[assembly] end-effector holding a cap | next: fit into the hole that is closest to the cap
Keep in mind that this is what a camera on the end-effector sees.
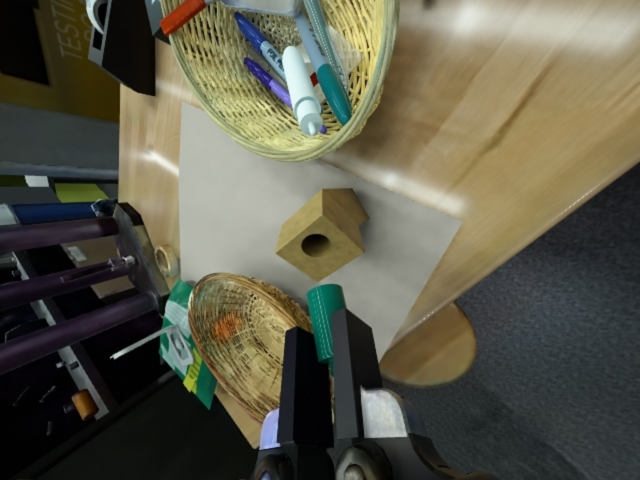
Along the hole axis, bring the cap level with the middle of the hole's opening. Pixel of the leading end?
[323, 247]
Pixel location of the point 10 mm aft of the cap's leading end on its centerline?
[328, 311]
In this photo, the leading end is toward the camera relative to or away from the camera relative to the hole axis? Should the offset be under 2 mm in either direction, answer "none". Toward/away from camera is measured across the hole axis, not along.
none
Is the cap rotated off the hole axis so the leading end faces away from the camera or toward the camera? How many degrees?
13° toward
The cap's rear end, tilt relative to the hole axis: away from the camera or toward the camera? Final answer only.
away
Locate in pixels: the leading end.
[324, 292]
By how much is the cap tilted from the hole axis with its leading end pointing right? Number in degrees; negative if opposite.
-10
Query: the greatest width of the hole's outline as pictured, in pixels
30
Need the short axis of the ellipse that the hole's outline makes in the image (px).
23
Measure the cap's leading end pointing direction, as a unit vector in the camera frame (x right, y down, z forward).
[-0.17, -0.77, 0.61]
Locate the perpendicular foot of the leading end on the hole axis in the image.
[315, 290]
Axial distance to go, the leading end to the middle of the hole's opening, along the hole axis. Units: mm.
35.5 mm
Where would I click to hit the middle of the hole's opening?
[316, 246]
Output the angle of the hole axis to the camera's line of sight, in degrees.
40
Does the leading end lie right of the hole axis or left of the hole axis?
right
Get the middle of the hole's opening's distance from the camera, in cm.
13.3 cm
